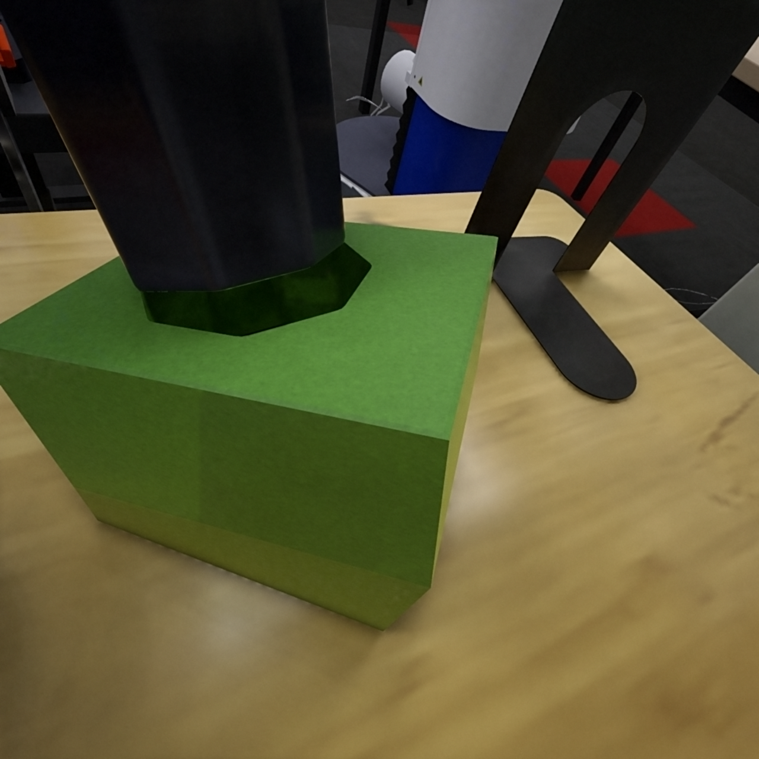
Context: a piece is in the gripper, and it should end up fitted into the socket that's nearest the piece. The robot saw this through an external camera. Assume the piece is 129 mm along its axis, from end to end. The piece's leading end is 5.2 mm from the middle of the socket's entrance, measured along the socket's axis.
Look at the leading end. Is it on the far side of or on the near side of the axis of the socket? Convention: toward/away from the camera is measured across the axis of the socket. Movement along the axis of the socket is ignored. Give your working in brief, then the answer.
Leading end at (241, 258), socket at (257, 272)
Gap along the axis ≈ 5.2 mm
Pushed straight in, it lands at (245, 276)
Its miss has a component of 2.5 px to the near side
Scale that way ≈ 1.61 px/mm
Offset = 2.5 / 1.61 = 1.6 mm
Final answer: Near side
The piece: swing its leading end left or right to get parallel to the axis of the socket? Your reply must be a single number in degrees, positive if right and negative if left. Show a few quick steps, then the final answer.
Leading end at (241, 258)
30 mm back along its center line: (206, 129)
If it were straight, that would be at (213, 130)
The difference has a component of 7.5 px left
At about 4.61 px/mm, that's 7.5 / 4.61 = 1.6 mm
Its tail end leans asin(1.6 / 30) = 3° that way, so its leading end points right
Final answer: -3
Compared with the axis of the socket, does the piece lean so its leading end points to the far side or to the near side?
Near side
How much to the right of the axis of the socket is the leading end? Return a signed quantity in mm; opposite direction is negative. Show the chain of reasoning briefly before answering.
Leading end at (241, 258), socket at (257, 272)
Gap along the axis ≈ 5.2 mm
Pushed straight in, it lands at (245, 276)
Its miss has a component of 12.1 px left
Scale that way ≈ 3.76 px/mm
Offset = 12.1 / 3.76 = 3.2 mm
Final answer: -3.2
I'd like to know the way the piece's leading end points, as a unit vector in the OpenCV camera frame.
[0.12, 0.85, 0.51]
